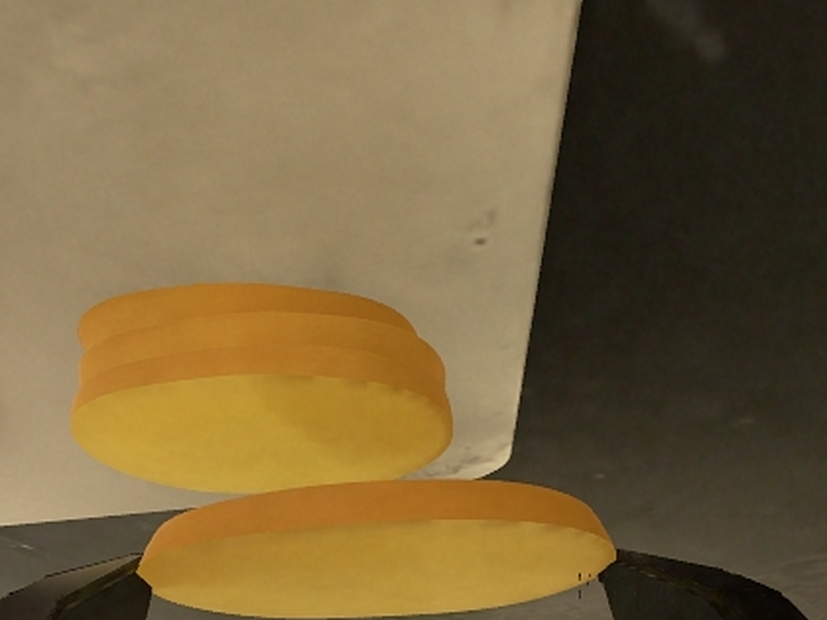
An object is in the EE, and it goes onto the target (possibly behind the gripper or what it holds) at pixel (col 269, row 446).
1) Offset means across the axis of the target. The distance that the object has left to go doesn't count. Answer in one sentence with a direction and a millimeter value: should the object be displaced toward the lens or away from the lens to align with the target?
It should be displaced 18 mm away from the lens.
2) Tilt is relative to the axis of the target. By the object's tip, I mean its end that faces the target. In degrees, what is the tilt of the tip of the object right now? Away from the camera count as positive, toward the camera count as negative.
+1.8°
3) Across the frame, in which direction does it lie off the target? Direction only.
right
